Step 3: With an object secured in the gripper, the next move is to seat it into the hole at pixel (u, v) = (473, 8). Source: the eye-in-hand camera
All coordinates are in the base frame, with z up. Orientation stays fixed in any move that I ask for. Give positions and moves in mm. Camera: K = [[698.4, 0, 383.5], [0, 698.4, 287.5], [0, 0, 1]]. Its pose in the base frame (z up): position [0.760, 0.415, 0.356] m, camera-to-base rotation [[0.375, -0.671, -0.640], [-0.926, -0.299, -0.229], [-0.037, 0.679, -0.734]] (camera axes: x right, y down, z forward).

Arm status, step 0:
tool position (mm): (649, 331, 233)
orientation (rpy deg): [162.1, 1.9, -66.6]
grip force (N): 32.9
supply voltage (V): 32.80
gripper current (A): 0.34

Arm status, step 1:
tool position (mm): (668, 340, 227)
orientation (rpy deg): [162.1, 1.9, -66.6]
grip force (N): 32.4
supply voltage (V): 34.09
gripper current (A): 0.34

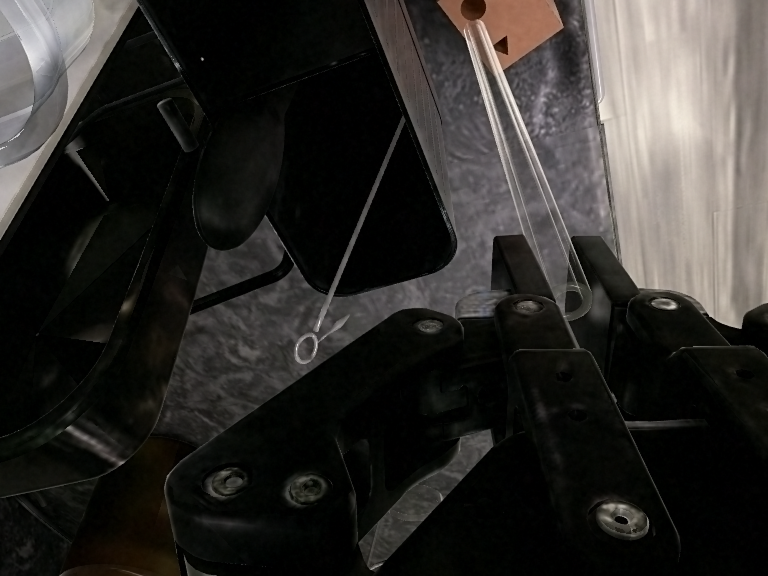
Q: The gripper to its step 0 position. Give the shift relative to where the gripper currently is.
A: (-19, -9, 6)

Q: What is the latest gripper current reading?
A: 0.34 A

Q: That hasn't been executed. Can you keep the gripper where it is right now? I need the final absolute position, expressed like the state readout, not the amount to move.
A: (668, 340, 227)

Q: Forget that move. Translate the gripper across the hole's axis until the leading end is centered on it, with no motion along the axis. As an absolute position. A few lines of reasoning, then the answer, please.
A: Now at (668, 340, 227)
Move by (9, 5, 0)
x: 668 + 9 = 677
y: 340 + 5 = 345
z: 227 + 0 = 227
Final answer: (677, 345, 227)
